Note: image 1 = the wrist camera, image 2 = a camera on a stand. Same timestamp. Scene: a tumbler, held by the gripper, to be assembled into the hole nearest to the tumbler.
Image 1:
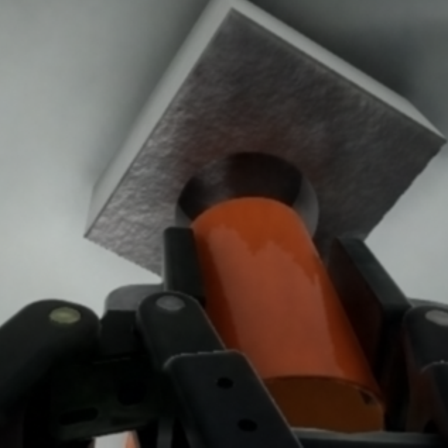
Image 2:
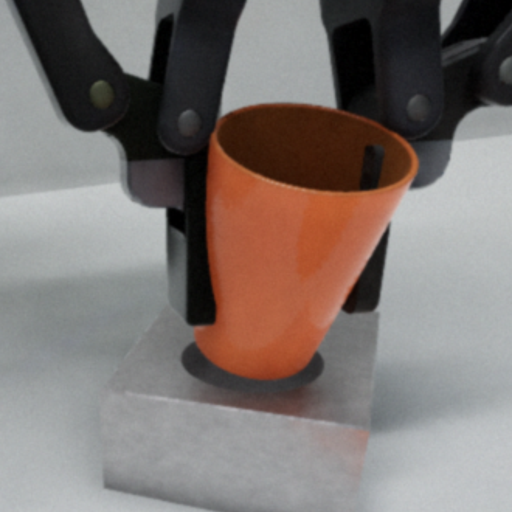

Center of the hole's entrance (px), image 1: [246, 217]
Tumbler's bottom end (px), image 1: [244, 239]
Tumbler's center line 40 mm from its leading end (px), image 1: [272, 378]
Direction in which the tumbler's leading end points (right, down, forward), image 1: [-0.05, -0.66, 0.75]
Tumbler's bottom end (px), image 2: [252, 340]
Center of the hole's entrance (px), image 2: [250, 359]
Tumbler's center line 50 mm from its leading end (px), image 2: [308, 156]
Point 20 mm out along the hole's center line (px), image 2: [256, 288]
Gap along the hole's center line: 6.7 mm
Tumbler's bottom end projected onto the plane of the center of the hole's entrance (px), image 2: [250, 363]
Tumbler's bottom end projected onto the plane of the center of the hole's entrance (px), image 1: [241, 226]

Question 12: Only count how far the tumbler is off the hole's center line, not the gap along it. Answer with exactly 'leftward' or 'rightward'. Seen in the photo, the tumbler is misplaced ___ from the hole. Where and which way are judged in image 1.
leftward

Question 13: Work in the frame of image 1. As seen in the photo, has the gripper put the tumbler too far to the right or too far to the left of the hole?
It has put it too far to the left.

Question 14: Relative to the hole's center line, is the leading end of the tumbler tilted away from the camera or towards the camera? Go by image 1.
Towards

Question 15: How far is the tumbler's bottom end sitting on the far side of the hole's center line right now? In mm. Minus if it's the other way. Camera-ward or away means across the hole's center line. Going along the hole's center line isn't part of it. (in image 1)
2.2

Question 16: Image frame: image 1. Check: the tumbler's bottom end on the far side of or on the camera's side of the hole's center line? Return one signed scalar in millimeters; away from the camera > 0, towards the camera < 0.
2.2

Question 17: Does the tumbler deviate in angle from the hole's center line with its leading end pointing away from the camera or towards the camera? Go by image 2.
Away

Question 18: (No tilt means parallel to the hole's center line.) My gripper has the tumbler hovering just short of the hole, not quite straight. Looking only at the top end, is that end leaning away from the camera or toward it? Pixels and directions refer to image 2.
Toward the camera.

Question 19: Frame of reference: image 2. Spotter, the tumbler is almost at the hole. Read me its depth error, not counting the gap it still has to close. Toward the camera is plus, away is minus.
+2.9 mm

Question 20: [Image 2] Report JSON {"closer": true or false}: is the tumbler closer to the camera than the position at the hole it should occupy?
{"closer": true}
